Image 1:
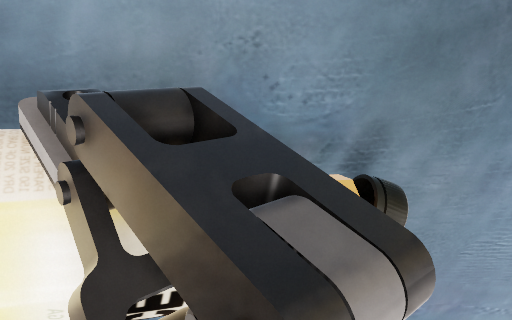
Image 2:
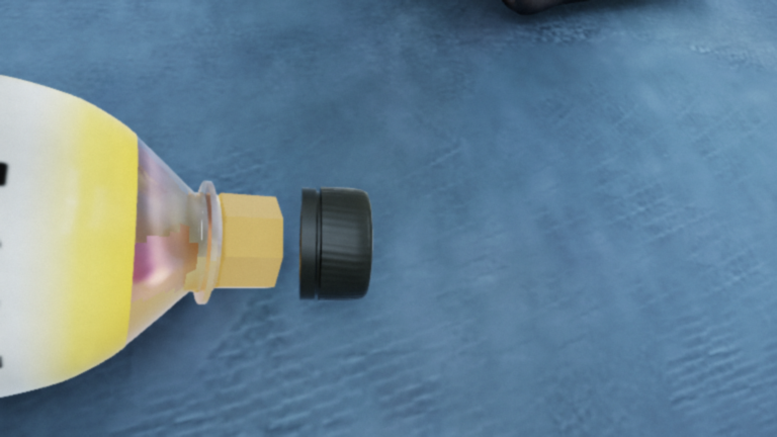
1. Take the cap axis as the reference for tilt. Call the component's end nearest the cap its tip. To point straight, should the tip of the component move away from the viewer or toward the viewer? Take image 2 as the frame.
toward
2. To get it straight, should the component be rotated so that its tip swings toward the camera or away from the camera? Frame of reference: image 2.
Toward the camera
